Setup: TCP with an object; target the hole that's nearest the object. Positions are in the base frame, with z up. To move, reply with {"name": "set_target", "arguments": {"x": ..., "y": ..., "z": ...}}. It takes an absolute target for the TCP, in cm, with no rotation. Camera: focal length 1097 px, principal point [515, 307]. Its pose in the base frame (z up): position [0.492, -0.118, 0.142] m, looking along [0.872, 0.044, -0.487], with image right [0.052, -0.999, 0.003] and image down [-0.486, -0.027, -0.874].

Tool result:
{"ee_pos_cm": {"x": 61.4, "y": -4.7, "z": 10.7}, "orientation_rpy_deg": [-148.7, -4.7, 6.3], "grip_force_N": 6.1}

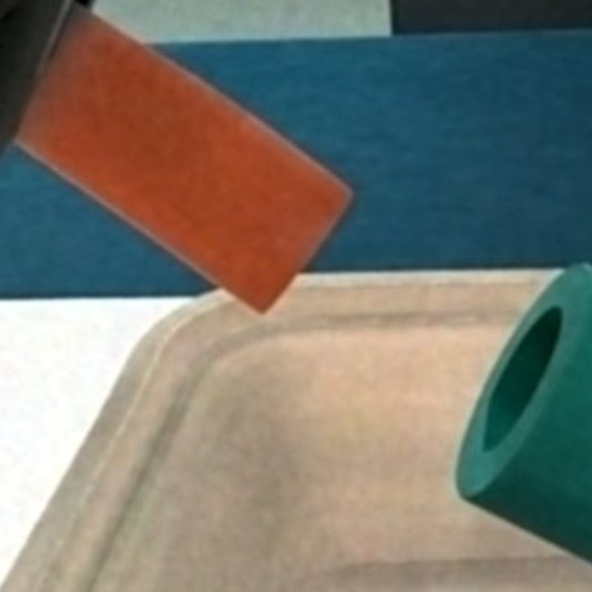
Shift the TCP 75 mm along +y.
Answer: {"name": "set_target", "arguments": {"x": 61.4, "y": 2.8, "z": 10.7}}
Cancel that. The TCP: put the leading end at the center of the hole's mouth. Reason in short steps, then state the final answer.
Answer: Now at {"x": 61.4, "y": -4.7, "z": 10.7}
Move by {"x": -0.2, "y": -2.6, "z": -1.6}
x: 61.4 - 0.2 = 61.2
y: -4.7 - 2.6 = -7.3
z: 10.7 - 1.6 = 9.1
Answer: {"name": "set_target", "arguments": {"x": 61.2, "y": -7.3, "z": 9.1}}
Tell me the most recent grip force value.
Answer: 6.1 N
